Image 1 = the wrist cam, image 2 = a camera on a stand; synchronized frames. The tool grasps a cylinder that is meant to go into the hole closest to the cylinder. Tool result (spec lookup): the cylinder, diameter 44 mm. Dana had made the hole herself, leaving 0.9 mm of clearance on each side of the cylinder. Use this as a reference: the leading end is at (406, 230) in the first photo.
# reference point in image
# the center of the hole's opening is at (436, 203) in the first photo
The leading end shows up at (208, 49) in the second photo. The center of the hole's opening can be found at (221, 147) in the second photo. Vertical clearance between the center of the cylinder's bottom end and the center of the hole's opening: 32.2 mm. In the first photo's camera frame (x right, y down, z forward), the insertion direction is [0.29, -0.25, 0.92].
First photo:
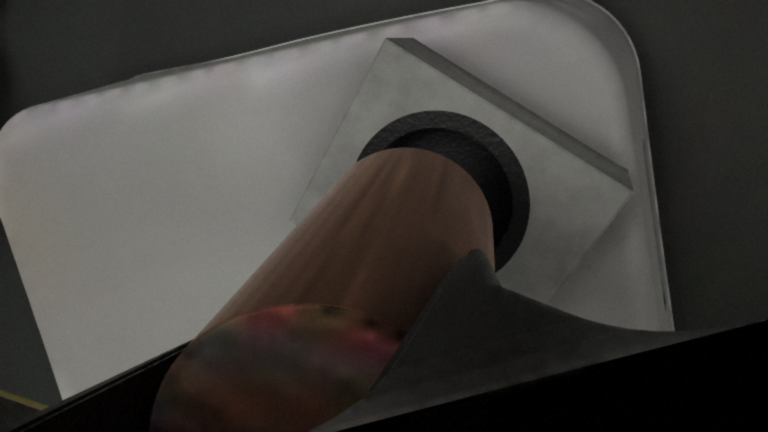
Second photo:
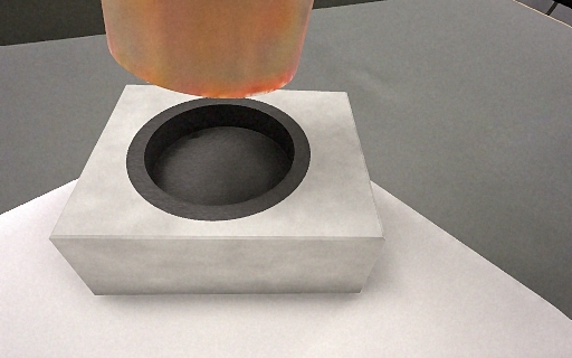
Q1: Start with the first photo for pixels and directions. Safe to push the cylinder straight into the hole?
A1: No. Tilt the cylinder's rear end 9° left, pivoting on its leading end. Then slide it straight in.
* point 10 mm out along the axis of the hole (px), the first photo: (428, 211)
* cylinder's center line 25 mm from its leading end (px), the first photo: (394, 265)
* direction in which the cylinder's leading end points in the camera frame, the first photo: [0.14, -0.28, 0.95]
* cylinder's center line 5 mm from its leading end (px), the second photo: (210, 28)
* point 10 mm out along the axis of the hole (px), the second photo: (218, 122)
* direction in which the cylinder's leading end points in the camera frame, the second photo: [-0.20, 0.71, 0.68]
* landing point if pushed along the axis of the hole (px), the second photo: (219, 147)
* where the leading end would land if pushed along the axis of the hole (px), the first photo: (434, 201)
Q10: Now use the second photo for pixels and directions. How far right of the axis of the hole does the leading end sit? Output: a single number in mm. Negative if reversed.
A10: -1
